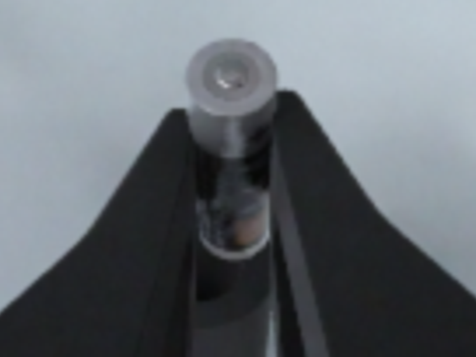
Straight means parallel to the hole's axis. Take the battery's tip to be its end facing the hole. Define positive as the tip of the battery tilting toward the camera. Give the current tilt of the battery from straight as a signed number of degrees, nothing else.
-16.7
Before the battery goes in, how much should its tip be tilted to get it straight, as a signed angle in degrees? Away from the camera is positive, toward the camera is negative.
-16.7°
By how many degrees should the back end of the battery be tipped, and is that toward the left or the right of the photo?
2.4°, toward the right.
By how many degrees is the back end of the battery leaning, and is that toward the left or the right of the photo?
2.4°, toward the left.
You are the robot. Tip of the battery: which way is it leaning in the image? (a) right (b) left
a
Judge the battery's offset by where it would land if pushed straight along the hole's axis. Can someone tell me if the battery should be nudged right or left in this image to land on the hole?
It should be nudged left.
